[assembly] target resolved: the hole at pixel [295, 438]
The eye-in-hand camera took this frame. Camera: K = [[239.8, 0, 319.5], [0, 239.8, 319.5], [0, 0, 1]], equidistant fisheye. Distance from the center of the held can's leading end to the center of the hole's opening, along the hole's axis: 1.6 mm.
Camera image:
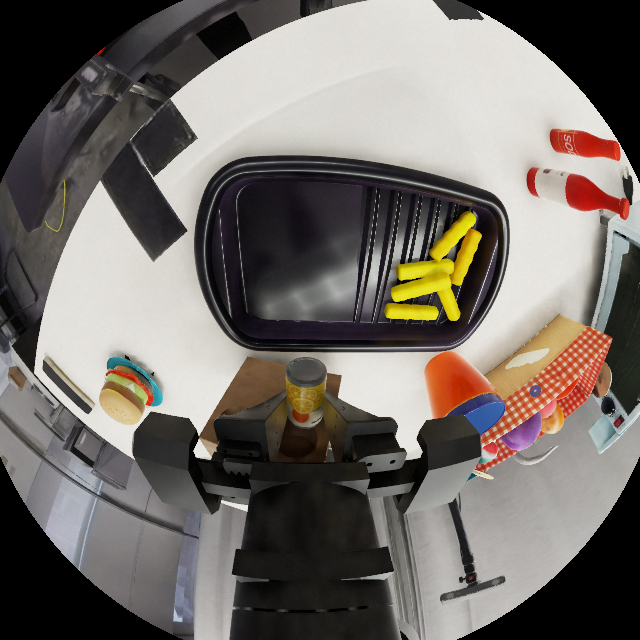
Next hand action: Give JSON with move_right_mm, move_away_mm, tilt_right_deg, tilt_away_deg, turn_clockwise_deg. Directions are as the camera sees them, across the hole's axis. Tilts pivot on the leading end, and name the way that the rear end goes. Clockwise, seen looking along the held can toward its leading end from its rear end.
{"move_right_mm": -7.4, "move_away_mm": -18.7, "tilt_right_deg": 0, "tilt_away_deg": -5, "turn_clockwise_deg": 0}
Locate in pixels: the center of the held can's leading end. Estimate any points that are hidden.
(305, 417)
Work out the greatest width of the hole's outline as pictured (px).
44
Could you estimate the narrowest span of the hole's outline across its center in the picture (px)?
37
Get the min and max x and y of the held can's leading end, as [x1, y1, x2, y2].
[290, 407, 319, 429]
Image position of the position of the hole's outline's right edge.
(317, 438)
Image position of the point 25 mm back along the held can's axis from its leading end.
(305, 397)
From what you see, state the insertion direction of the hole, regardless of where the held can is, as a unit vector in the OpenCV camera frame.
[-0.06, 0.83, 0.55]
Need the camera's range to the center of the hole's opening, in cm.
19.2 cm
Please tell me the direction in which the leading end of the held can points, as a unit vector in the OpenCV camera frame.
[-0.06, 0.88, 0.47]
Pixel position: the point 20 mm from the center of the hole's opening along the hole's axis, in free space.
(295, 425)
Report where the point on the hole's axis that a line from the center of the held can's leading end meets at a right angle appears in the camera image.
(295, 437)
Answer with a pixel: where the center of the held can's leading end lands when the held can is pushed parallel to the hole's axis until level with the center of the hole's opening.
(305, 418)
